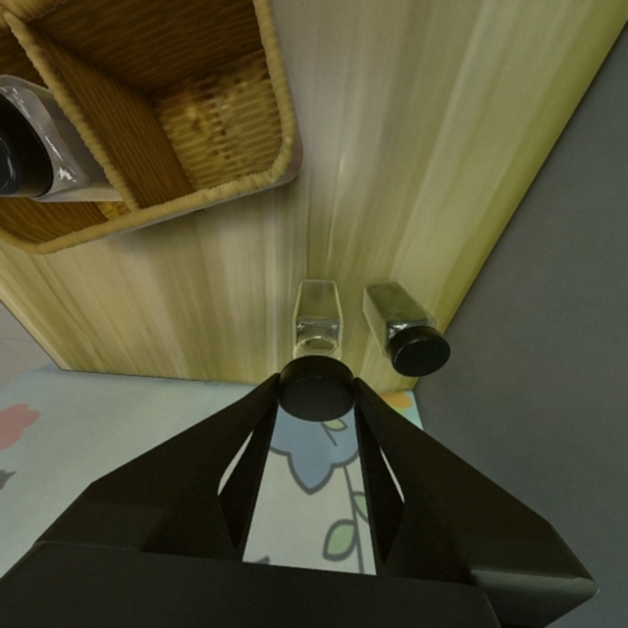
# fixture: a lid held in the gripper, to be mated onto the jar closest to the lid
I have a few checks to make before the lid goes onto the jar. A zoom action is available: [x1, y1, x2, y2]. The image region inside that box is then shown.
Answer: [230, 290, 390, 450]
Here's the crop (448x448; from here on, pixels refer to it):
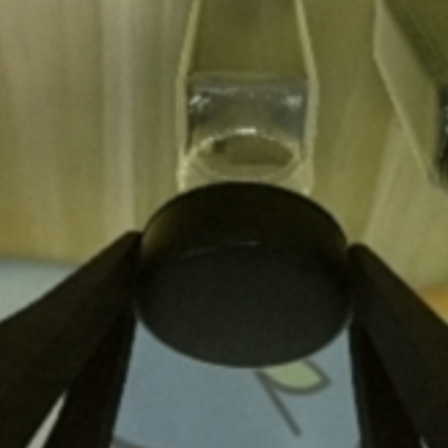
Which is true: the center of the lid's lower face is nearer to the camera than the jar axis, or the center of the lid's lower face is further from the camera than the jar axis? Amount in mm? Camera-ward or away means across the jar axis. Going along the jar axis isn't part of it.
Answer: nearer, 9.9 mm
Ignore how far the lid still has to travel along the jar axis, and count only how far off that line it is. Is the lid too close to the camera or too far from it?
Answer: Too close
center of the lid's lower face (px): (243, 254)
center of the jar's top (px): (245, 182)
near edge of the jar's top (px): (245, 127)
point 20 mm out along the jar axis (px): (244, 241)
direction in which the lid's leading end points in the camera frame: [0.04, -0.54, 0.84]
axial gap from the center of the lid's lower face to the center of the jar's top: 31.6 mm
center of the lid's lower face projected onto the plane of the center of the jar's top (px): (244, 154)
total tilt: 2 degrees
